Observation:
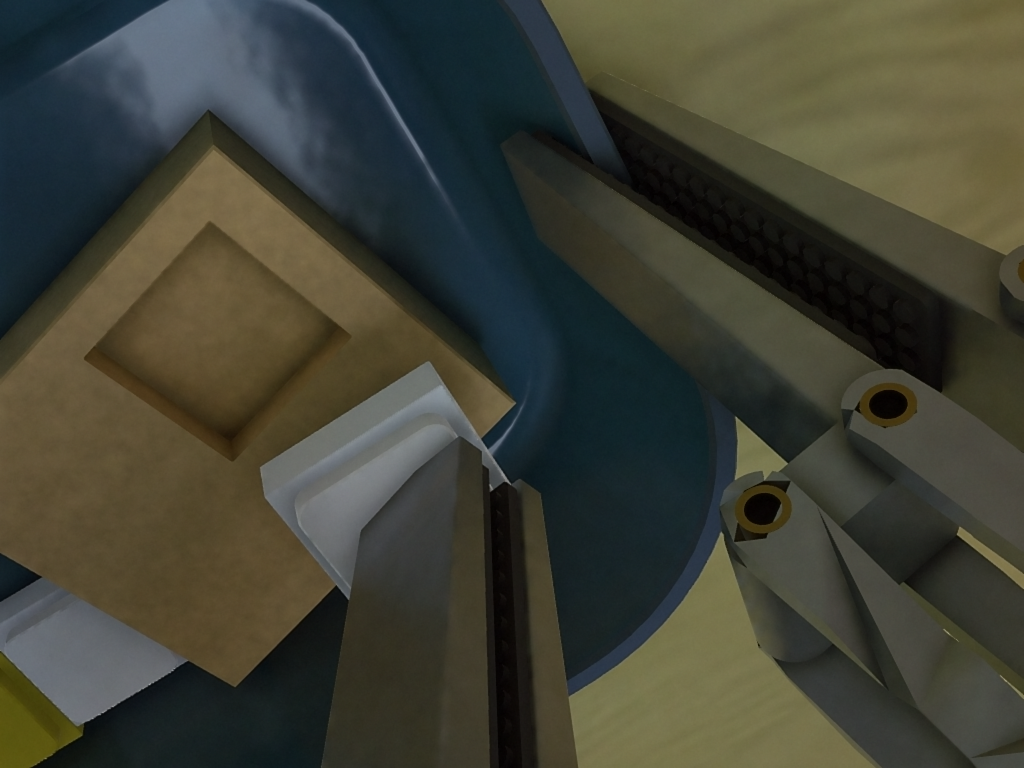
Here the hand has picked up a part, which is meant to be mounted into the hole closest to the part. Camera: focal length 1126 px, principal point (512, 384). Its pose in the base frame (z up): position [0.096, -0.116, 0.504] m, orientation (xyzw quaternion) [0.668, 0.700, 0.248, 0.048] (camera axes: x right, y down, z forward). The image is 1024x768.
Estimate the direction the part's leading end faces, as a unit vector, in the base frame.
[0.01, 0.00, -1.00]
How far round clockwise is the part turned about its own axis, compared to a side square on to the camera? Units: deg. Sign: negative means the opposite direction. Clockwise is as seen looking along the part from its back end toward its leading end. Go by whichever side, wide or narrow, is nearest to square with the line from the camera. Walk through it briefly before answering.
Across its leading end, its midline runs from (313, 534) to (476, 431)
Square to the camera, that would run from (303, 517) to (484, 449)
So it's rolled about 14° anticlockwise
Final answer: -14
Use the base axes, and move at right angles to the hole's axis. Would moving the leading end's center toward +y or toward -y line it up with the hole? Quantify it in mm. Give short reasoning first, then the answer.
Move to the right ≈ -22.9 mm, along [-0.23, 0.97, 0.00]
Move further from the camera ≈ -16.5 mm, along [0.97, 0.23, 0.00]
y: -22.9 × 0.97 + -16.5 × 0.23 = -26.0 mm
Final answer: -y, 26.0 mm
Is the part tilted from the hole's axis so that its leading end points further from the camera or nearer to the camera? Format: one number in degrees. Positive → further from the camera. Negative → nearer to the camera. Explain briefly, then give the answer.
If it were straight, the part would be seen about 31° from end-on
It's seen about 31° from end-on
Its back end leans 31 - 31 = 0°
Final answer: 0
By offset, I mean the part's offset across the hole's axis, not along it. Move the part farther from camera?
No
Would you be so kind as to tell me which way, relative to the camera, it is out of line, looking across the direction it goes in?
Away from the camera
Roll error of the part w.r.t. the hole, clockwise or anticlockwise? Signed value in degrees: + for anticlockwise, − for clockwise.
-15
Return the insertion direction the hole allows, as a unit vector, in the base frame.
[0.00, 0.00, -1.00]
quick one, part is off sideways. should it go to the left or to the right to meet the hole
to the left
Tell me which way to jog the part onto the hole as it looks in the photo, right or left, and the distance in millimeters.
Left, 22.9 millimeters
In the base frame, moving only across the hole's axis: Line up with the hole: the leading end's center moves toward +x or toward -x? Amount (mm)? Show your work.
Move to the right ≈ -22.9 mm, along [-0.23, 0.97, 0.00]
Move further from the camera ≈ -16.5 mm, along [0.97, 0.23, 0.00]
x: -22.9 × -0.23 + -16.5 × 0.97 = -10.7 mm
Final answer: -x, 10.7 mm
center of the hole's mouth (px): (221, 347)
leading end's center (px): (395, 483)
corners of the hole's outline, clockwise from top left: (209, 220), (352, 336), (232, 462), (82, 358)
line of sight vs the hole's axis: 23 deg
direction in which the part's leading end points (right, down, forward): [-0.27, -0.40, 0.87]
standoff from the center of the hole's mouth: 32.4 mm
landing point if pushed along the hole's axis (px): (365, 399)
